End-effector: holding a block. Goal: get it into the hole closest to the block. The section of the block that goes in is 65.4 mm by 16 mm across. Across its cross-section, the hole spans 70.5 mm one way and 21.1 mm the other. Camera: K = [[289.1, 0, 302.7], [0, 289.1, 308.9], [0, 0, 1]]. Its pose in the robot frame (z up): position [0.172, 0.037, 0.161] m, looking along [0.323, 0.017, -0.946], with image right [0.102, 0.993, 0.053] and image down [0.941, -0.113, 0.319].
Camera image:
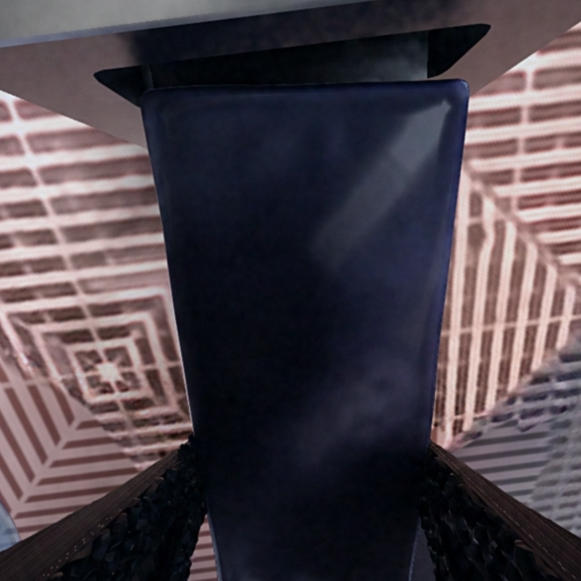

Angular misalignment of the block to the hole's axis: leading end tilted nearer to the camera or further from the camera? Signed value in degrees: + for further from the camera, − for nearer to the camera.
2.4
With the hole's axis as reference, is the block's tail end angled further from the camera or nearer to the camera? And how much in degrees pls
nearer, 2.4 degrees
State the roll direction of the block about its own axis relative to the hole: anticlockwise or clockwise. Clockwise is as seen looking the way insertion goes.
anticlockwise
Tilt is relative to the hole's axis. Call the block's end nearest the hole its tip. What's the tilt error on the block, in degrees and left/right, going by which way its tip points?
4.2° right
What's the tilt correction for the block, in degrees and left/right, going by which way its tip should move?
4.2° left
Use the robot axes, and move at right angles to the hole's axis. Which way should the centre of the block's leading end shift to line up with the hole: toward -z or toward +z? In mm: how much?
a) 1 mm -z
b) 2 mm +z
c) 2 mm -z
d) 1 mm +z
b
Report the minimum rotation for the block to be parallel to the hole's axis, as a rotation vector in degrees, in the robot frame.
[0, 2, 4]
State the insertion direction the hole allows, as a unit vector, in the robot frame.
[-1.00, 0.00, 0.00]
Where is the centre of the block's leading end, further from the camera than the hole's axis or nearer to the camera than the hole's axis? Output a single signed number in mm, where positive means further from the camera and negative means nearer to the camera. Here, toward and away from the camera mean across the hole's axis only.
3
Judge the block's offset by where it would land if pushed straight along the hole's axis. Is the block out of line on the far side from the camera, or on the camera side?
On the far side from the camera, 3 mm.
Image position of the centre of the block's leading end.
(301, 92)
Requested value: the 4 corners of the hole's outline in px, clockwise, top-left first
(82, 72), (500, 20), (441, 76), (145, 112)
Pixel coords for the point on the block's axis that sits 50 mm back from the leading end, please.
(306, 315)
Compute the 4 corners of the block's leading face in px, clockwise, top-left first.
(135, 83), (471, 67), (437, 100), (171, 111)
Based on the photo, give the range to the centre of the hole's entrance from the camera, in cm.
7.5 cm
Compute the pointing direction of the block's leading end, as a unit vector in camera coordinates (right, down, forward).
[-0.03, -0.96, -0.29]
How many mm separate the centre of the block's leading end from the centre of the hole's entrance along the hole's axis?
2 mm
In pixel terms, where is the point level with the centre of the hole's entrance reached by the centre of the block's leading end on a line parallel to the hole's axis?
(300, 79)
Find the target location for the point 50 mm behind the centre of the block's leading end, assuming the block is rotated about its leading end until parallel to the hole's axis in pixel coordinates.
(320, 312)
